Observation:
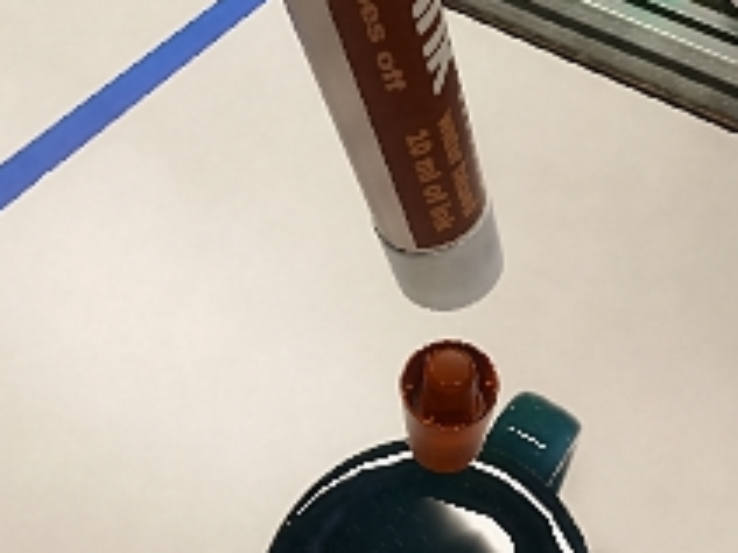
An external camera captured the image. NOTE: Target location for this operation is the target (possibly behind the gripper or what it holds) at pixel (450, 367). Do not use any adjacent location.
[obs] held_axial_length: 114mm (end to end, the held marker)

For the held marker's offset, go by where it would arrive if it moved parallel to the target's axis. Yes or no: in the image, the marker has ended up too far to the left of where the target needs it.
Yes
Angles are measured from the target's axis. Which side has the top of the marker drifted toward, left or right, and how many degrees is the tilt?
Left, 13°
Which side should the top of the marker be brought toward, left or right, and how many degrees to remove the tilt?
Right, 13°
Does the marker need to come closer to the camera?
Yes.
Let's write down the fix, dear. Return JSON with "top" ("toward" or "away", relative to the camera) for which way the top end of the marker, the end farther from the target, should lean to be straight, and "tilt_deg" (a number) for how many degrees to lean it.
{"top": "away", "tilt_deg": 2}
